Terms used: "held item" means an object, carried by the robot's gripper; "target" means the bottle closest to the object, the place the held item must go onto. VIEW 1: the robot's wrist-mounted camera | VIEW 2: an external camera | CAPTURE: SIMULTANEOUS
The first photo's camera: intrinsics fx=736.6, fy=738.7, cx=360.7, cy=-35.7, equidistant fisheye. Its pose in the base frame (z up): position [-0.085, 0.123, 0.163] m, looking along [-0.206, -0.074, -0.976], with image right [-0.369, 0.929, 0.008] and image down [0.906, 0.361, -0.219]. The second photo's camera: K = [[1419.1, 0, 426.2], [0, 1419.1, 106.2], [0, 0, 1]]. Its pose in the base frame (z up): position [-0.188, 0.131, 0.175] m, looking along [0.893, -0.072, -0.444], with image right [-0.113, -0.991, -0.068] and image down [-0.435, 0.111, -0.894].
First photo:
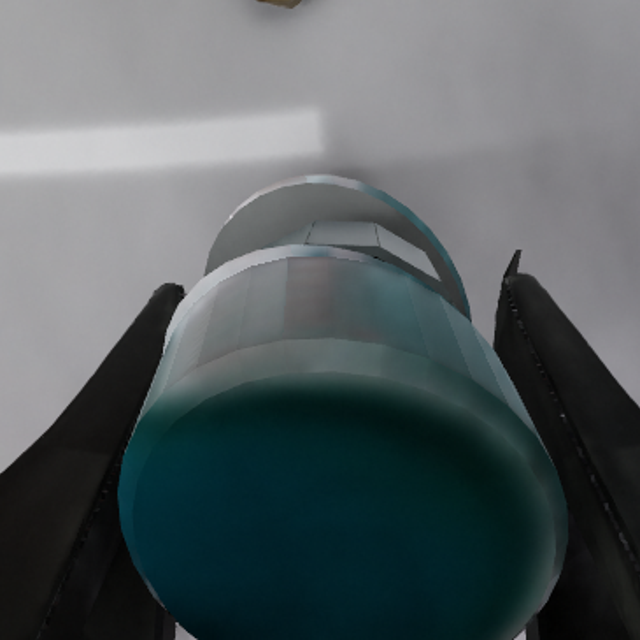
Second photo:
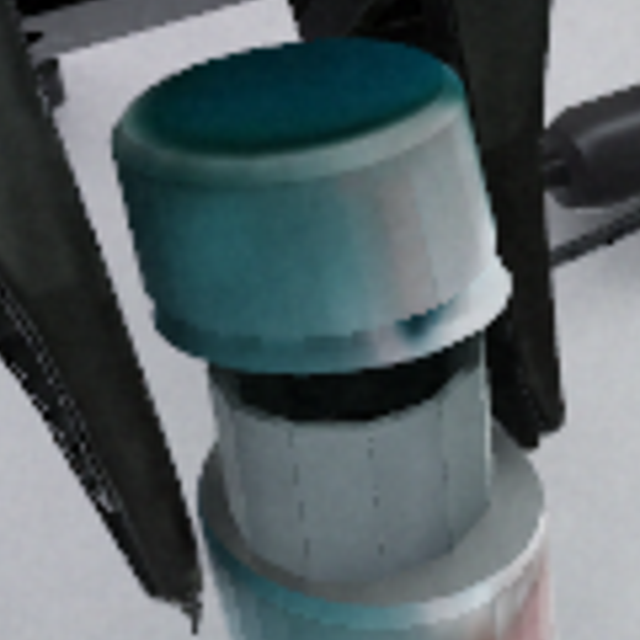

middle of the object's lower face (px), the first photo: (334, 425)
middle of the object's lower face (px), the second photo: (328, 290)
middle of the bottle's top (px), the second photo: (345, 343)
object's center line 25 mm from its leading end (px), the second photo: (292, 78)
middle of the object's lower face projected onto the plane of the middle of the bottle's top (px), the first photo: (335, 411)
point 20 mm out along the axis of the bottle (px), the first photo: (333, 446)

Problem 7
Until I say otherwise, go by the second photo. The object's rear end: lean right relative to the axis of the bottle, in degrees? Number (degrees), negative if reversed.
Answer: -2

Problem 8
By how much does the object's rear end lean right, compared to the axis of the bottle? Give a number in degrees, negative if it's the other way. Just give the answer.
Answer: -2
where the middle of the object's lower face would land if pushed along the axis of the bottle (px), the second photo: (331, 321)
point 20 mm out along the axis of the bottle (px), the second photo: (328, 186)

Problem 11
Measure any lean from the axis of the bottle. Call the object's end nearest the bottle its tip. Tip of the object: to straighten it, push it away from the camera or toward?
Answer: Away

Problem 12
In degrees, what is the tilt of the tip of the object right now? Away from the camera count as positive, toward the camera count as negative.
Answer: -9°

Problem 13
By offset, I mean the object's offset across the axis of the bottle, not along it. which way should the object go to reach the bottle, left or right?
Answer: right

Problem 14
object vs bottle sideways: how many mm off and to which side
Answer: 1.3 mm, left
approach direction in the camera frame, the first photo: [-0.01, 0.22, 0.98]
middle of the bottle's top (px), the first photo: (338, 374)

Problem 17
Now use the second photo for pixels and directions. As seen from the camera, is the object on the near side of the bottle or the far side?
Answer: far
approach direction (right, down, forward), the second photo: [0.07, 0.89, 0.44]
